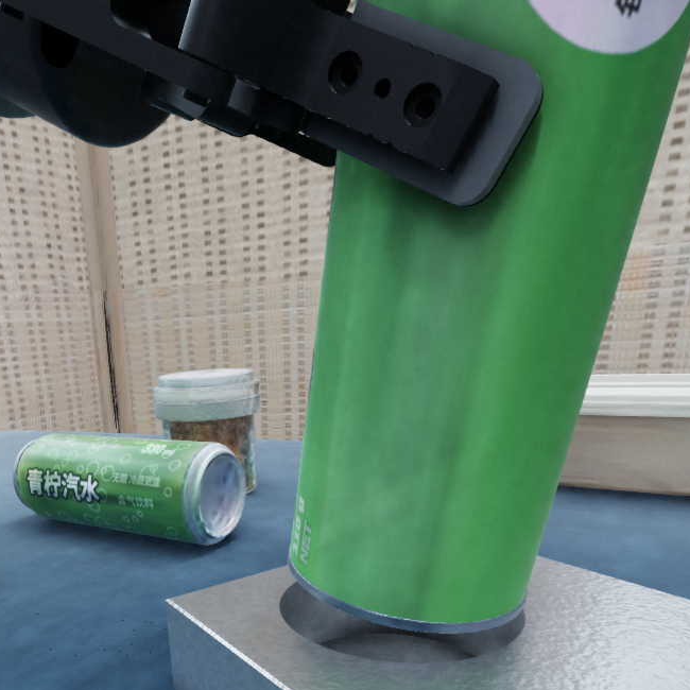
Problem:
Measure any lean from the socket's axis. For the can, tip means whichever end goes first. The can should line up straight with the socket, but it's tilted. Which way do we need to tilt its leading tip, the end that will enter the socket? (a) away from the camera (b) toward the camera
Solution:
b
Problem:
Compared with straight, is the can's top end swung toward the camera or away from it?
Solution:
The top end is swung toward the camera.
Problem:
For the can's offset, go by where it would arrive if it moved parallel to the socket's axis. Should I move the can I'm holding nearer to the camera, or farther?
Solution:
I should move it nearer.
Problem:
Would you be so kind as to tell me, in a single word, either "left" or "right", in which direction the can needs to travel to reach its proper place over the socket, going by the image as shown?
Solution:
left
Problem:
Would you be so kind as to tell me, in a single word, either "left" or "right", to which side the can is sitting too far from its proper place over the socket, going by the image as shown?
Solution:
right
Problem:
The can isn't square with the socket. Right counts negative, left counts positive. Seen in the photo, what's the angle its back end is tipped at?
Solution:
-8.1°
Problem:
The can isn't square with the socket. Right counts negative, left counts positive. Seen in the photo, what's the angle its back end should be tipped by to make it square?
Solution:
8.1°
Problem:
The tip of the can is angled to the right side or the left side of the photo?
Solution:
It is angled to the left side.
